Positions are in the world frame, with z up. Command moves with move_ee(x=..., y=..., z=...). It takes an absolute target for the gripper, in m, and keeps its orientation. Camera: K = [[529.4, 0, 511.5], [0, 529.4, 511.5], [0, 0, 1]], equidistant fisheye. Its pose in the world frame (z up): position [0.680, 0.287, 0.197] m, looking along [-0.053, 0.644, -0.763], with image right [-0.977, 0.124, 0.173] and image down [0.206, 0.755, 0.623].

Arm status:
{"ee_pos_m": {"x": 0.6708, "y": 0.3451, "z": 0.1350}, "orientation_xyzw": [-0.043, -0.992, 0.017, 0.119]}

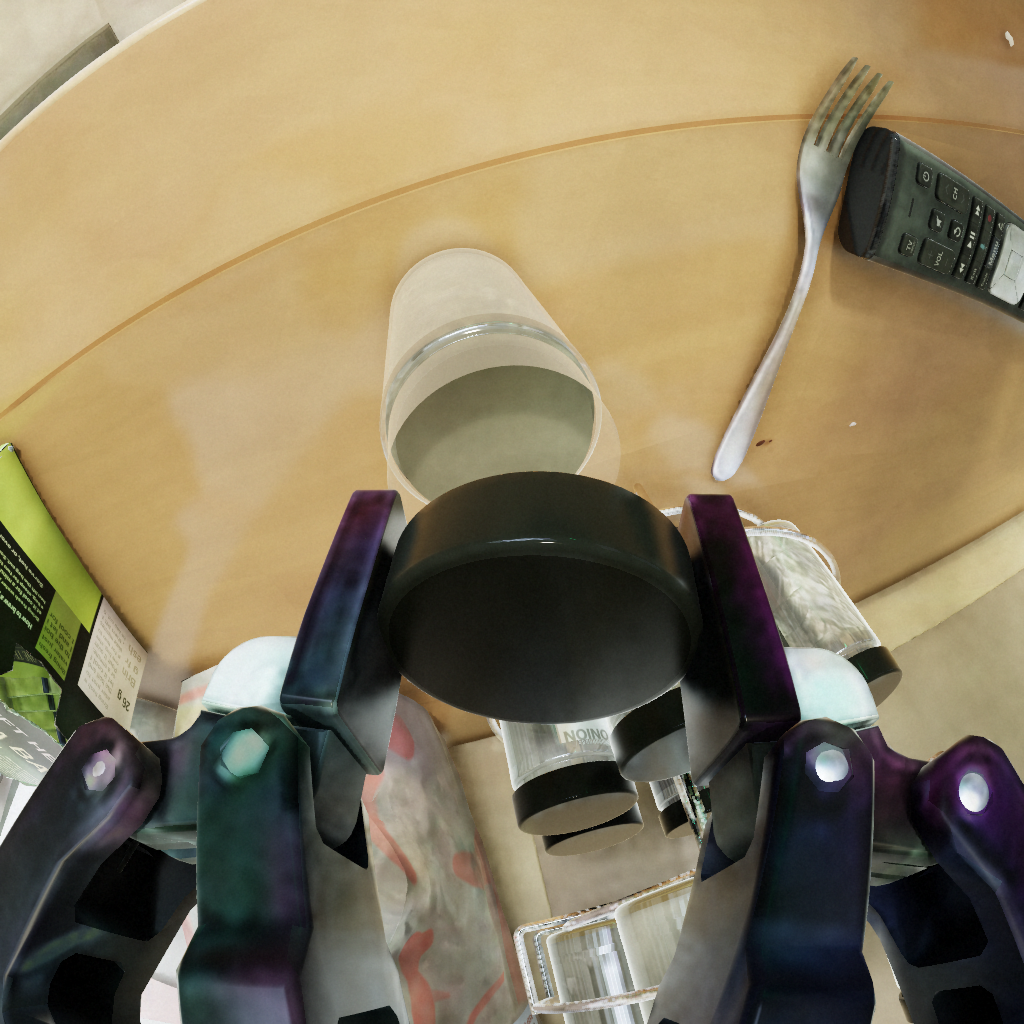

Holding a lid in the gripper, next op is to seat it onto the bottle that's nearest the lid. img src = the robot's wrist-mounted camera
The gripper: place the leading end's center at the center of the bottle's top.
move_ee(x=0.6719, y=0.3365, z=0.1049)
